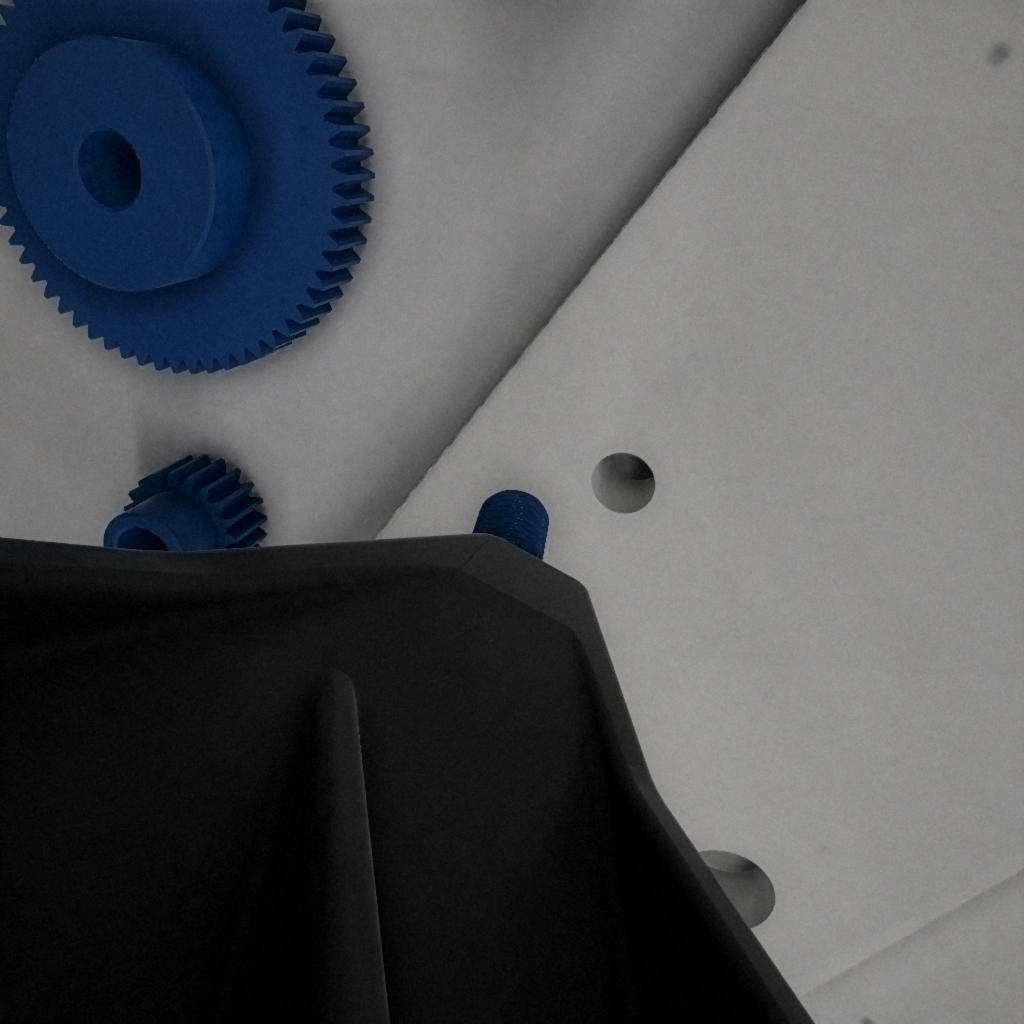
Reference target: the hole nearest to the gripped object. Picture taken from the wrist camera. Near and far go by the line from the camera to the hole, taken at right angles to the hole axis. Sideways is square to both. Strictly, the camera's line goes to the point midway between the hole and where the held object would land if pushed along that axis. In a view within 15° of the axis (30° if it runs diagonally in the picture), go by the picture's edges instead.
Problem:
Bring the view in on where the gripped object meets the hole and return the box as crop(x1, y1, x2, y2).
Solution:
crop(440, 330, 740, 630)
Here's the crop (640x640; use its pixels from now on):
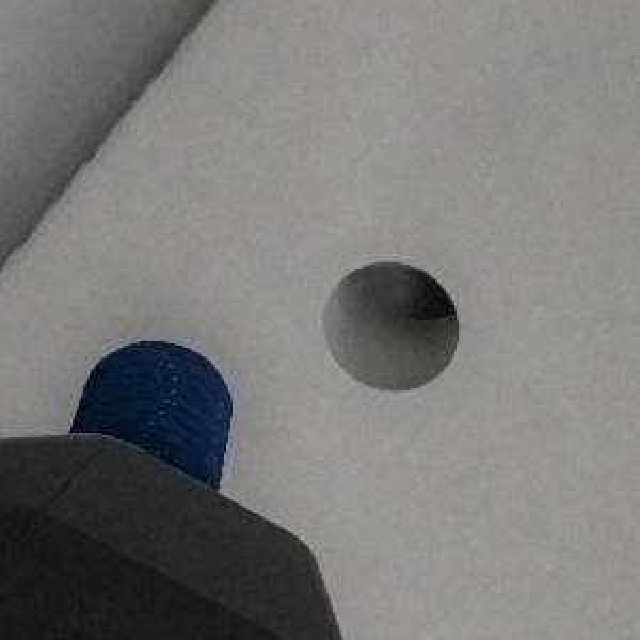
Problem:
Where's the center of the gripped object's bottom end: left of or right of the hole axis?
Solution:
Left
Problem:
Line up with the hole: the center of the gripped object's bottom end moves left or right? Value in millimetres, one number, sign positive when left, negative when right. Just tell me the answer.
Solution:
-9
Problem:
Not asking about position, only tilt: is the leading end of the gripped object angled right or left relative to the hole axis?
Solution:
Left
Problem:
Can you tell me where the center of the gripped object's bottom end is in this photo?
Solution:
(157, 404)
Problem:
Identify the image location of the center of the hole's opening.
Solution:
(389, 327)
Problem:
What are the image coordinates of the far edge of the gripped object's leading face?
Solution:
(124, 461)
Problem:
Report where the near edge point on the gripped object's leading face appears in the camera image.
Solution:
(192, 345)
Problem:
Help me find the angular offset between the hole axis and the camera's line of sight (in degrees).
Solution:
22.1°
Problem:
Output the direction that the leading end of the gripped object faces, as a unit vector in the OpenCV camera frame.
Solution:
[0.13, -0.47, 0.87]
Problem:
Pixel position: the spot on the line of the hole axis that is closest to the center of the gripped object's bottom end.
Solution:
(306, 495)
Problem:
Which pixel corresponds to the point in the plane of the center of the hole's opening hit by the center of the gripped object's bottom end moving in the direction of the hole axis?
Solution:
(268, 254)
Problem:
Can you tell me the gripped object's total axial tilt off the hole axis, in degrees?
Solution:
10.6°
